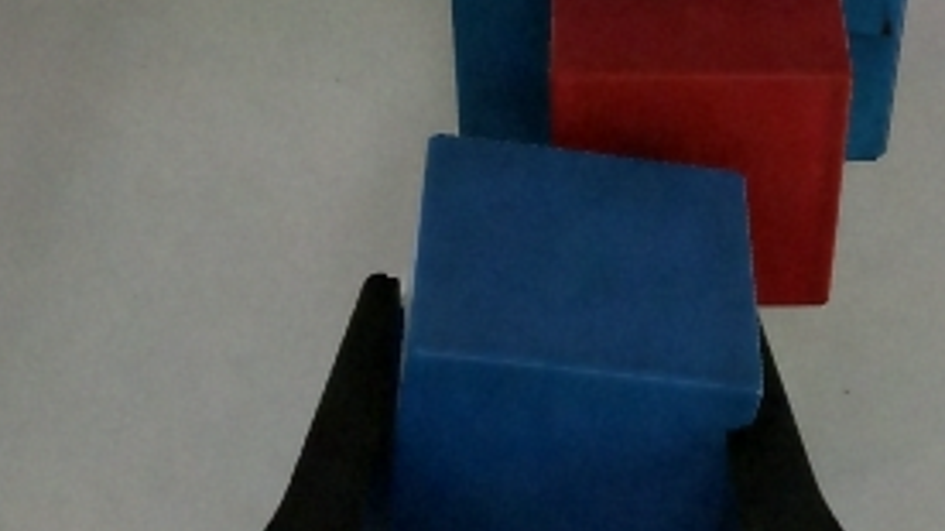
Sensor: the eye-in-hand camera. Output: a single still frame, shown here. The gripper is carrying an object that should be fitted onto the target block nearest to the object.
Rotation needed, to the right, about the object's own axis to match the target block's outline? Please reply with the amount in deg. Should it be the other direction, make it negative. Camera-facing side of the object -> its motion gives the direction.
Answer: -10

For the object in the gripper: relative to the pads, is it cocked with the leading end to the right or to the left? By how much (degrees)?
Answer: 0°

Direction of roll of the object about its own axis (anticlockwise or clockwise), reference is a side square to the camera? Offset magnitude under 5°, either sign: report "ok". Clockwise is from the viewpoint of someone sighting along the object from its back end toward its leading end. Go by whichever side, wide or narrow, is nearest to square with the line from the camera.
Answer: Clockwise

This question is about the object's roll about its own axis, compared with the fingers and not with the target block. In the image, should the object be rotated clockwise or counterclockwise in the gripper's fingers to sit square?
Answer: counterclockwise

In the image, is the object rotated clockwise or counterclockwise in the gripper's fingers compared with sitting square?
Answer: clockwise

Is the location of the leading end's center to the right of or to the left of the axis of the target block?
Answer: Left

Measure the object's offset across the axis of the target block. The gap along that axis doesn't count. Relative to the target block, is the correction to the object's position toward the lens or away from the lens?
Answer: Toward the lens

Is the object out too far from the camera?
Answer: Yes

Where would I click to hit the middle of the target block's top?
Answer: (696, 198)

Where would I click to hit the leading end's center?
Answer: (563, 266)

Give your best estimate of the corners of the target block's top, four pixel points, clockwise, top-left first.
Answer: (548, 74), (856, 72), (829, 310), (553, 312)

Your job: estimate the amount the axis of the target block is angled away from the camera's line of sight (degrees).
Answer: 39

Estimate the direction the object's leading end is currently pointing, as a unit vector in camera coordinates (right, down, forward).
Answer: [-0.01, -0.70, 0.72]

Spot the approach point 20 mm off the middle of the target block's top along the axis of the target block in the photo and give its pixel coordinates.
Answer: (706, 337)

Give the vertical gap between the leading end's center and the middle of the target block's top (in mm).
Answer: 8

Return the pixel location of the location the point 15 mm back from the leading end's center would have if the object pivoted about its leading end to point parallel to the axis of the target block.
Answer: (563, 375)

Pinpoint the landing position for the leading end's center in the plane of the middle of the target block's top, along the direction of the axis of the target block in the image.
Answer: (564, 211)
